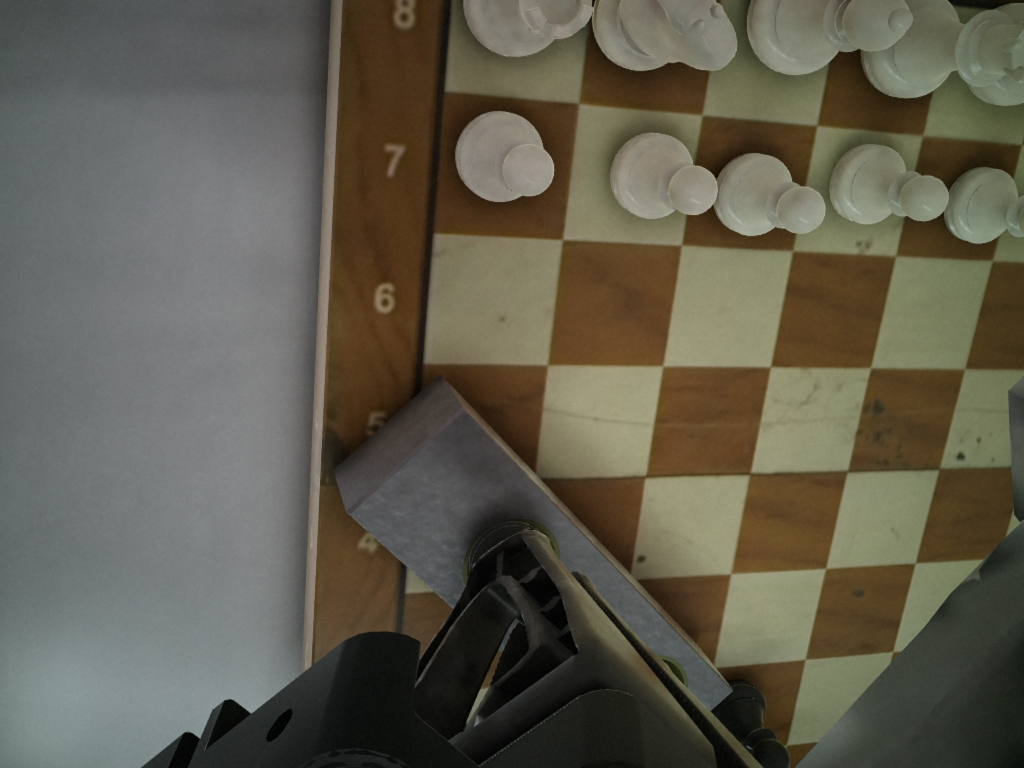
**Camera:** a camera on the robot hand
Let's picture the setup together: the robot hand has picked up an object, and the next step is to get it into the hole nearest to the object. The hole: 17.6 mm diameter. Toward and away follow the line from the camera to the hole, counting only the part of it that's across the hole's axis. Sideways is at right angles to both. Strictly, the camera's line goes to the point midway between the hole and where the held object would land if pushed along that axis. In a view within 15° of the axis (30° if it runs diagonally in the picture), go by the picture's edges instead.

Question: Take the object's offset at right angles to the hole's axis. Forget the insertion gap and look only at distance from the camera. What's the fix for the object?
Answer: Move it away from the camera.
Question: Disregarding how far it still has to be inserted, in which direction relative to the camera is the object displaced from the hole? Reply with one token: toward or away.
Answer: toward
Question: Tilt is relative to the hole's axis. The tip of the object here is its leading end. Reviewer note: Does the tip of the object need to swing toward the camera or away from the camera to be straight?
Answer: The tip needs to swing 10° toward the camera.
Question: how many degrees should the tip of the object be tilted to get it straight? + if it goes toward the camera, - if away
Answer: +10°
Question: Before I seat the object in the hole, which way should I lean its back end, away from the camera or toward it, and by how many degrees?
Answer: Away from the camera, by 10 degrees.
